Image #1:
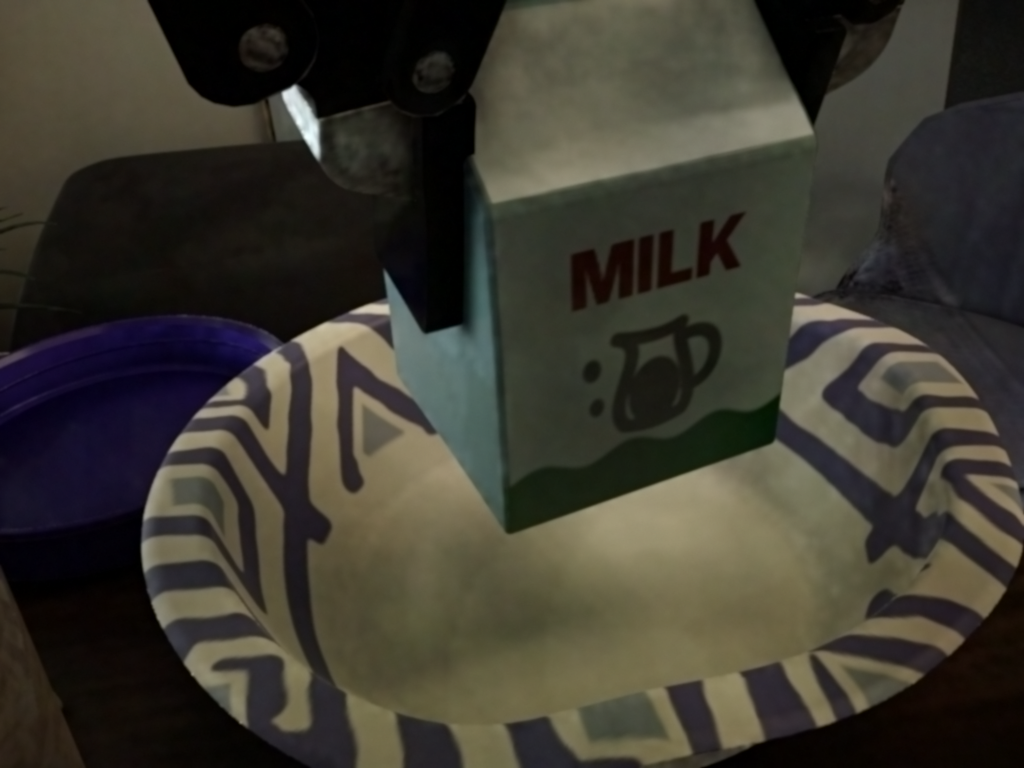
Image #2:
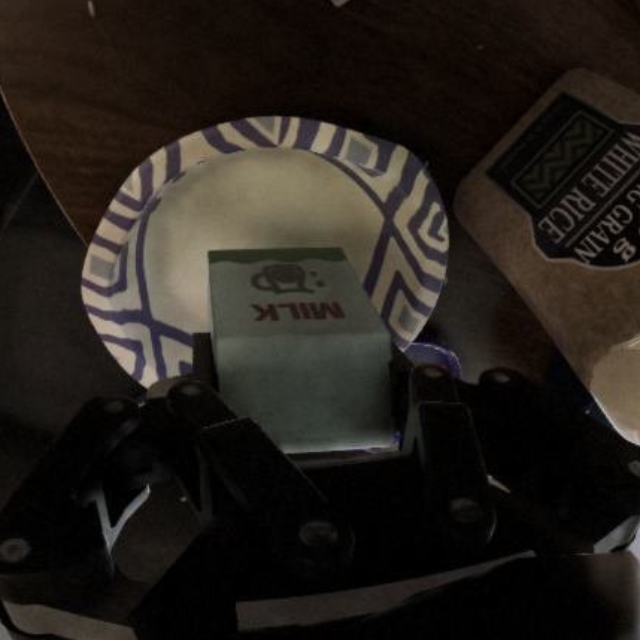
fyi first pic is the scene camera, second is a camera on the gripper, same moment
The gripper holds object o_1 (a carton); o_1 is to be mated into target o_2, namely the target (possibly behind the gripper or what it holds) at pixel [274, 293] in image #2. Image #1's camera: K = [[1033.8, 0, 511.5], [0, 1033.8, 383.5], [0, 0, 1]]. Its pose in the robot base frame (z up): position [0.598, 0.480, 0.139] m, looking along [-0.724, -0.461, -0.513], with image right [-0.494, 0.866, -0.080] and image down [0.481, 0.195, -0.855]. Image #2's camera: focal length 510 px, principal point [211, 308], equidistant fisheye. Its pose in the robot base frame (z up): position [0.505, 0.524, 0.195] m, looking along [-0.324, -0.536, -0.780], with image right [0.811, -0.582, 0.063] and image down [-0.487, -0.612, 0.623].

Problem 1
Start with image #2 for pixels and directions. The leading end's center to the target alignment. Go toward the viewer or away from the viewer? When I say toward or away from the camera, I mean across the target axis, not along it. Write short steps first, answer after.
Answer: Image #2: leading end at [270, 302], target at [274, 293]
Image #1: leading end at [577, 412], target at [570, 441]
Let g be the gap along the axis, d the offset away from image #2's camera, and s the offset to the right in image #2
s ≈ -2.4 mm
In image #2 it looks 3.4 mm out along the axis: 0.62 g + 0.78 d + 0.01 s = 3.4
In image #1 it looks 1.4 mm across the axis (right is positive): -0.66 d - 0.75 s = 1.4
Solving: g = 4.8 mm, d = 0.6 mm
Answer: Toward
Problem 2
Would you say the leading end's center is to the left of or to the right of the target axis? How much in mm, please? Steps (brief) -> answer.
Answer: Leading end at [270, 302], target at [274, 293]
Gap along the axis ≈ 4.6 mm
Pushed straight in, it lands at [269, 295]
Its miss has a component of 6.1 px to the left
Scale that way ≈ 2.5 px/mm
Offset = 6.1 / 2.5 = 2.4 mm
Answer: 2.4 mm left
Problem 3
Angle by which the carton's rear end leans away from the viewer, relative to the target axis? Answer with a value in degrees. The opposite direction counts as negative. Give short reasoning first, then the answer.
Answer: Leading end at [270, 302]
50 mm back along its center line: [293, 390]
If it were straight, that would be at [294, 398]
The difference has a component of 7.5 px toward the viewer
At about 2.01 px/mm, that's 7.5 / 2.01 = 3.7 mm
Its rear end leans asin(3.7 / 50) = 4° that way, so its leading end points away from the viewer
Answer: -4
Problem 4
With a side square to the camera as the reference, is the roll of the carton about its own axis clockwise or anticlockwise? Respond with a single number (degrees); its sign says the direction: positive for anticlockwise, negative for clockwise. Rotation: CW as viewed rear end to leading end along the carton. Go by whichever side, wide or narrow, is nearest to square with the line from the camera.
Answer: -15
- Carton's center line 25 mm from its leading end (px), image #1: [576, 290]
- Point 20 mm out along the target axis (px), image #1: [564, 343]
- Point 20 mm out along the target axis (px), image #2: [283, 325]
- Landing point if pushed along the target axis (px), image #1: [578, 434]
